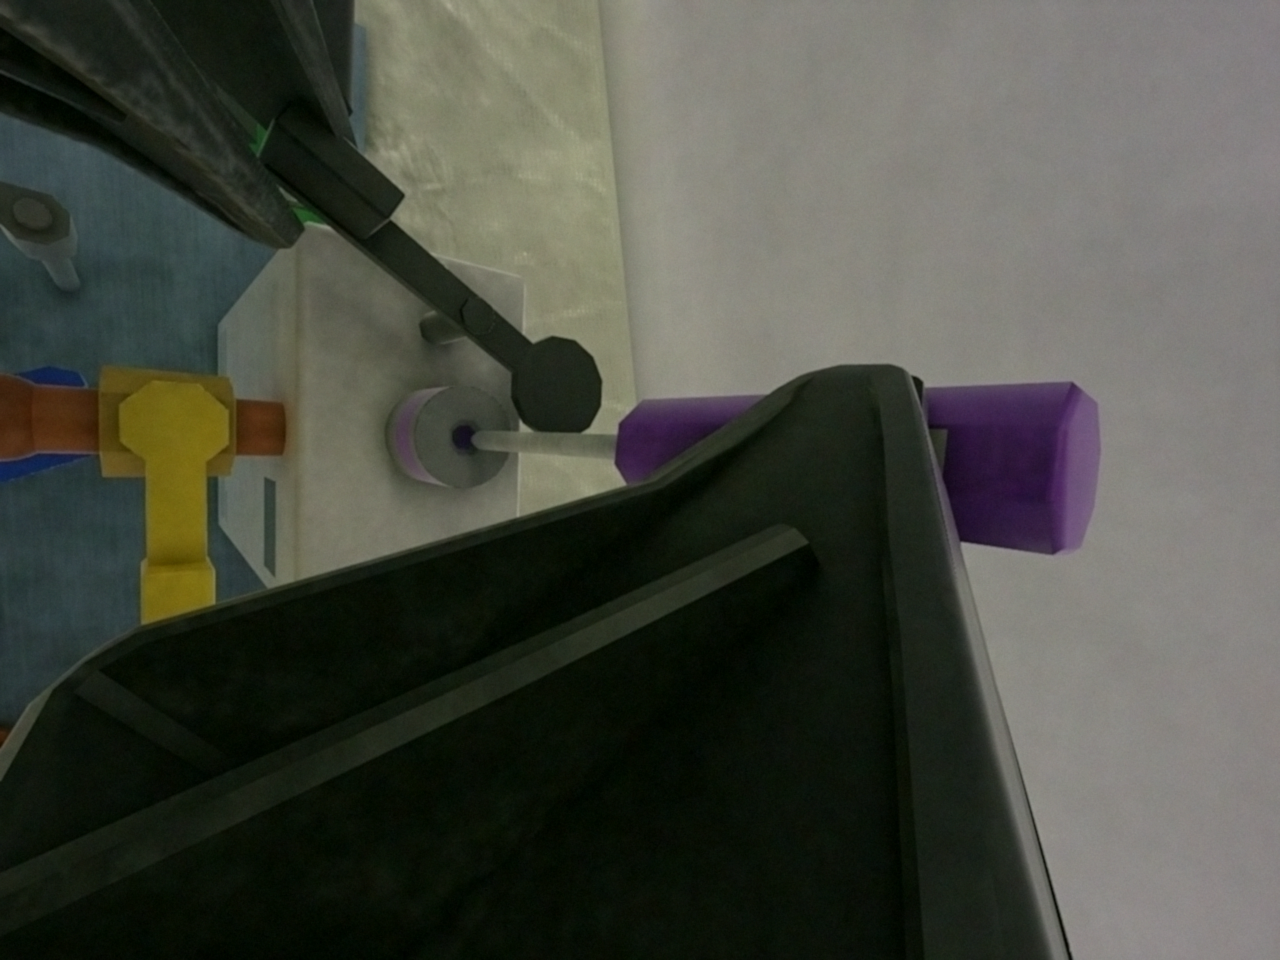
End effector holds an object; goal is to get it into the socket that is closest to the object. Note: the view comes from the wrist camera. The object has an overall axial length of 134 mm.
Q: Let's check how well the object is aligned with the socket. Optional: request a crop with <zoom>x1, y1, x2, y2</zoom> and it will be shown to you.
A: <zoom>420, 370, 540, 490</zoom>
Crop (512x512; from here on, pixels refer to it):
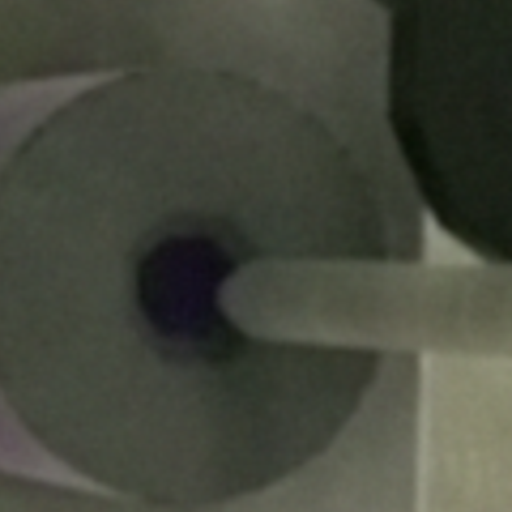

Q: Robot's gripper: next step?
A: Shift the object 2.2 mm towards the camera. Then guide it straight in.

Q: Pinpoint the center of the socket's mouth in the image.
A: [197, 288]

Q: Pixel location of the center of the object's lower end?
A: [236, 297]

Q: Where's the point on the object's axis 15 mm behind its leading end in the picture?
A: [349, 303]

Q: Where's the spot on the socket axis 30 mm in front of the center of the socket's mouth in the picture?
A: [433, 300]

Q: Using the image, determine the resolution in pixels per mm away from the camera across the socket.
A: 14.9

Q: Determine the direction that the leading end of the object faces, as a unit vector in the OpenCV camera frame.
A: [-0.67, -0.08, 0.74]

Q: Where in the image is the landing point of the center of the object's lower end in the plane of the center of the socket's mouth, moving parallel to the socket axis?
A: [230, 297]
